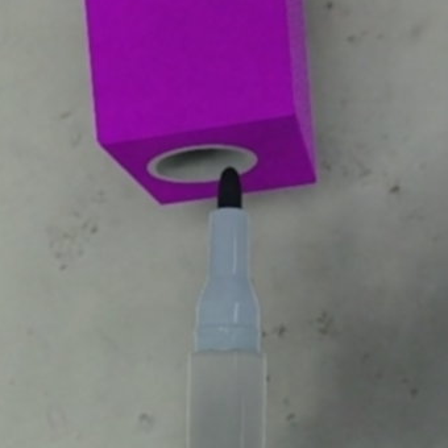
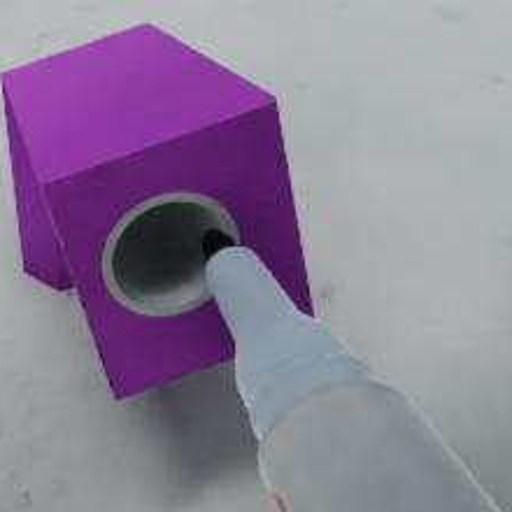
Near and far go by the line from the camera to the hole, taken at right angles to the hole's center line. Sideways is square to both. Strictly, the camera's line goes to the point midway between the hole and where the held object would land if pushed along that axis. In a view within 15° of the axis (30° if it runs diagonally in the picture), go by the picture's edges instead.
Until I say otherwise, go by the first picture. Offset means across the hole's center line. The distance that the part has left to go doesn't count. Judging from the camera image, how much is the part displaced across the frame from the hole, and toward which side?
4.6 mm toward the right
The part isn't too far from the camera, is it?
No, it isn't.
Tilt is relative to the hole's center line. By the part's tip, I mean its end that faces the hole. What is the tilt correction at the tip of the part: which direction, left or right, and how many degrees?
Left, 6°
